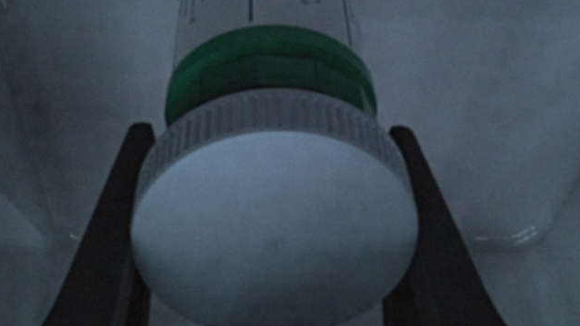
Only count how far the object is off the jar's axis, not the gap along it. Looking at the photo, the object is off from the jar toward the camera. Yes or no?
Yes
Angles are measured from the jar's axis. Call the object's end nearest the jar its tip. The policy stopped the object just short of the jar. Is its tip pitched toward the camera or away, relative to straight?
Its tip is pitched away from the camera.
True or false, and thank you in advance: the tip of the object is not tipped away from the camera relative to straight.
False
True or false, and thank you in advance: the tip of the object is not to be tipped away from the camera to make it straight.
True
